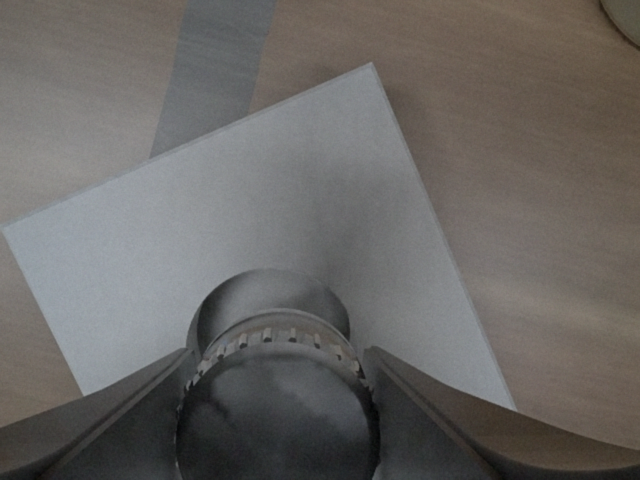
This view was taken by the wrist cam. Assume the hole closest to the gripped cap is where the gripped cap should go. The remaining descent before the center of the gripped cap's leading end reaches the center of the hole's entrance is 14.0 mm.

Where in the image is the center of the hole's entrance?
[272, 352]
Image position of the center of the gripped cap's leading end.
[280, 389]
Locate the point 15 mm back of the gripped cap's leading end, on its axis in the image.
[279, 414]
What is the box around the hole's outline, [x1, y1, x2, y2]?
[185, 267, 357, 434]
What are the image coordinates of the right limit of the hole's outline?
[357, 357]
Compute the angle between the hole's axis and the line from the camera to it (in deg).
15
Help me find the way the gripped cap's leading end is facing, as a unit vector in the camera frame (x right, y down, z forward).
[-0.05, -0.08, 1.00]
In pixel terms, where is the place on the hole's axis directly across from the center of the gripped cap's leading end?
[270, 371]
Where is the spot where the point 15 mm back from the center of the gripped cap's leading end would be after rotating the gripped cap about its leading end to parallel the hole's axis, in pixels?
[279, 416]
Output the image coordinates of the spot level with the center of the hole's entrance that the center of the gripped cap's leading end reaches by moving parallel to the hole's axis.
[281, 368]
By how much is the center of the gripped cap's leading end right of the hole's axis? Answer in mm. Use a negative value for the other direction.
2.2
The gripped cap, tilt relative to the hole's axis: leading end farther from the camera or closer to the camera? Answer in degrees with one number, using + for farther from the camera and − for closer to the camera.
1
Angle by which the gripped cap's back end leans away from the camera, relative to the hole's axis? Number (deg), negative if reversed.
-1
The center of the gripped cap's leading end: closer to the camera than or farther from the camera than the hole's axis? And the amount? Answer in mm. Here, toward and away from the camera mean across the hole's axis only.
3.6 mm farther
